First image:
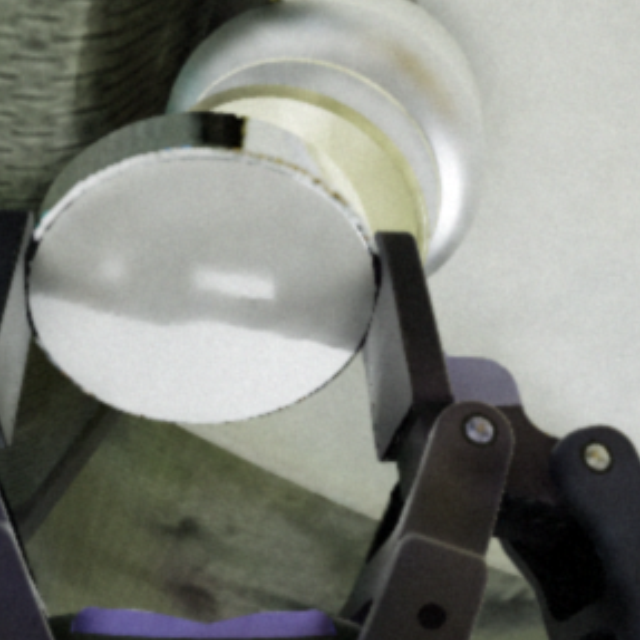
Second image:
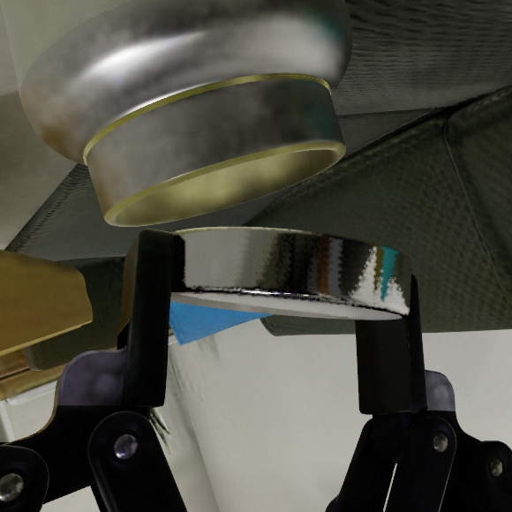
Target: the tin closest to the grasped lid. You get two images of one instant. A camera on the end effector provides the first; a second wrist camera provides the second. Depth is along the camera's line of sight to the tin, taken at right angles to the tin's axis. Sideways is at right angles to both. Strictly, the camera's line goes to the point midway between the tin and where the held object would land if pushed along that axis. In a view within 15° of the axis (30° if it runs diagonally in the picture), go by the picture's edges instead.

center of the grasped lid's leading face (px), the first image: [201, 263]
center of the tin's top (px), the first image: [281, 224]
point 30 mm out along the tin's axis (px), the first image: [227, 312]
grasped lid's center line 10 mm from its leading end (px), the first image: [201, 297]
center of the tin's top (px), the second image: [229, 191]
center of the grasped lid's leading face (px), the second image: [285, 255]
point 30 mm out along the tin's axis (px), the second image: [264, 306]
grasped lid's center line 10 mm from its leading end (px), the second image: [281, 294]
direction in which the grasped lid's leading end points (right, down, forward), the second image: [0.08, -0.99, 0.13]
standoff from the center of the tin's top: 19.4 mm
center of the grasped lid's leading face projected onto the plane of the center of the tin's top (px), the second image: [263, 183]
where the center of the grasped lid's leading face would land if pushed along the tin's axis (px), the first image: [238, 212]
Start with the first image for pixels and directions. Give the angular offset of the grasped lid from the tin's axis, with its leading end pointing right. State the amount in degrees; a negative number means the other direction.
-21.6
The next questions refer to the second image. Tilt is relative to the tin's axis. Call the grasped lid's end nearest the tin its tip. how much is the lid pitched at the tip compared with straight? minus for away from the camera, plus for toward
-9.5°
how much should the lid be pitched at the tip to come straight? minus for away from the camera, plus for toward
+9.5°
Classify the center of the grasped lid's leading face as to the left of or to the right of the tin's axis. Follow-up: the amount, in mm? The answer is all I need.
right, 8.7 mm
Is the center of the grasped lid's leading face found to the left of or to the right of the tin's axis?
right
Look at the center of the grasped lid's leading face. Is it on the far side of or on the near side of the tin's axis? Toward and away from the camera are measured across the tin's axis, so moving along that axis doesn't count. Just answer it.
far side
